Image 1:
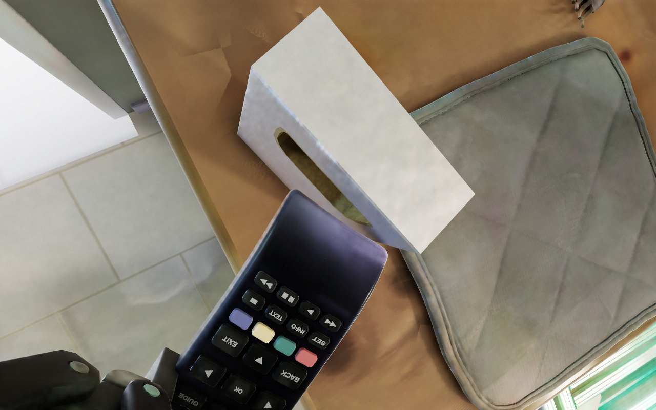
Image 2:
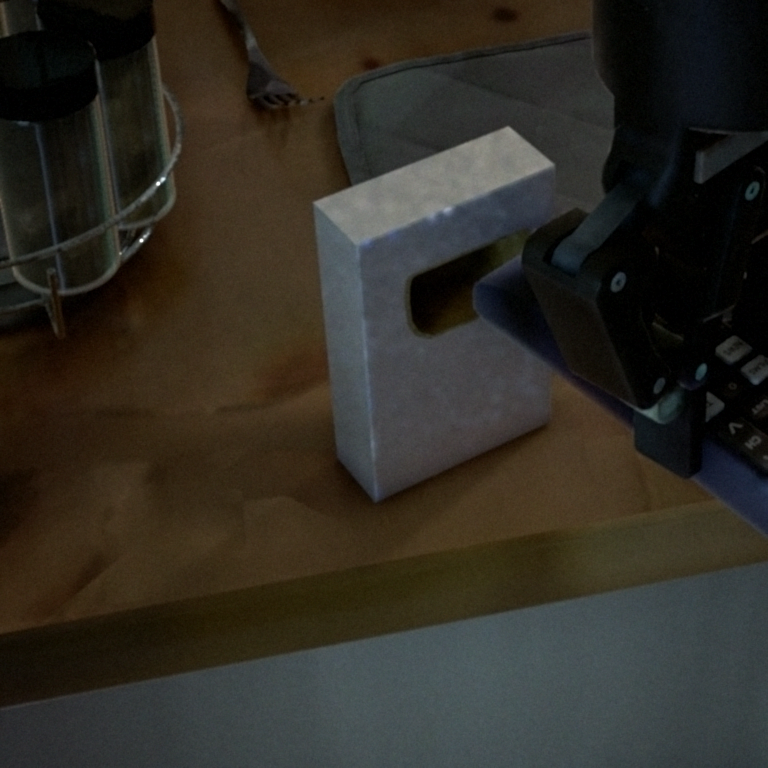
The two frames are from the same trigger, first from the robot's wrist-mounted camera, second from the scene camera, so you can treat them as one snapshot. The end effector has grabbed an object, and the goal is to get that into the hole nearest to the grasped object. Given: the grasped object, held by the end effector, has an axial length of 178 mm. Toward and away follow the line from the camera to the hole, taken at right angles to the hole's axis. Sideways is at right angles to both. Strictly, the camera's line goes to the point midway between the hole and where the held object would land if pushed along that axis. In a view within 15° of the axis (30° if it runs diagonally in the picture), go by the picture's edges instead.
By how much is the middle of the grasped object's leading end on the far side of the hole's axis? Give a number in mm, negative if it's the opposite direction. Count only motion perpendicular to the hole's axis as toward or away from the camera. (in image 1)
-2
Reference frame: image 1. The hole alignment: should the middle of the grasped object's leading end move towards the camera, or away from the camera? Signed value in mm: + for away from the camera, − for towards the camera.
+2
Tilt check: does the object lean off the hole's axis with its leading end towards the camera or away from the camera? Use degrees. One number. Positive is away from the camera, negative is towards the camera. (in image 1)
-10
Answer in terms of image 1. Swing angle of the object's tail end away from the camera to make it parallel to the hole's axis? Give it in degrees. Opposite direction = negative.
-10
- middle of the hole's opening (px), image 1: [318, 179]
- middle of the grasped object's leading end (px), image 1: [341, 217]
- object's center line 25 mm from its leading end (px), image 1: [303, 272]
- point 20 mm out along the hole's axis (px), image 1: [280, 216]
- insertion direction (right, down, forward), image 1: [0.70, -0.70, 0.17]
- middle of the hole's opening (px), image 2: [468, 287]
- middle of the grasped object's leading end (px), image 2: [515, 265]
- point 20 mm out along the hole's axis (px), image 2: [501, 319]
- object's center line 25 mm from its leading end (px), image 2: [570, 307]
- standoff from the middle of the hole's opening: 4 mm
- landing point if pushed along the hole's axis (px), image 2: [507, 259]
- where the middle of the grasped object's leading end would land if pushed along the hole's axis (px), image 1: [349, 209]
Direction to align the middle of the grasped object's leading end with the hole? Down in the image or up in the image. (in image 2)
down
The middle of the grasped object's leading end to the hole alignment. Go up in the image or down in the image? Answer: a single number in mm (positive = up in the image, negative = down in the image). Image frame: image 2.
-16
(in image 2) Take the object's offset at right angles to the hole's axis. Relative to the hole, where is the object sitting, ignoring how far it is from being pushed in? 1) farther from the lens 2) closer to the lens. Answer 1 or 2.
1
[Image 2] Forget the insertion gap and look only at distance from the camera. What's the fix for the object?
Move it toward the camera.
